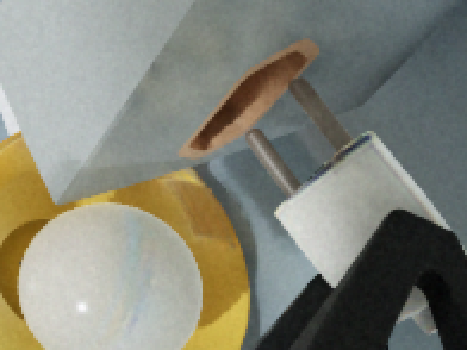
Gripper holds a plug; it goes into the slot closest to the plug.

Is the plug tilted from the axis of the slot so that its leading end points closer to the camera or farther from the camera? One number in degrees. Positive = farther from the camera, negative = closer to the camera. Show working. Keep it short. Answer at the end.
If it were straight, the plug would be seen about 74° from end-on
It's seen about 75° from end-on
Its back end leans 75 - 74 = 1° farther from the camera, so its leading end points closer to the camera
=> -1

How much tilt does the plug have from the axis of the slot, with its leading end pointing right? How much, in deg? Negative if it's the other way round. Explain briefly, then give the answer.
Leading end at (271, 107)
50 mm back along its center line: (413, 287)
If it were straight, that would be at (403, 294)
The difference has a component of 12.0 px right
At about 4.95 px/mm, that's 12.0 / 4.95 = 2.4 mm
Its back end leans asin(2.4 / 50) = 3° that way, so its leading end points left
=> -3
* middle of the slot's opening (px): (247, 105)
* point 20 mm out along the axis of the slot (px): (297, 181)
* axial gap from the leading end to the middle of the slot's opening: 2.0 mm
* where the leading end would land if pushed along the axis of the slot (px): (266, 99)
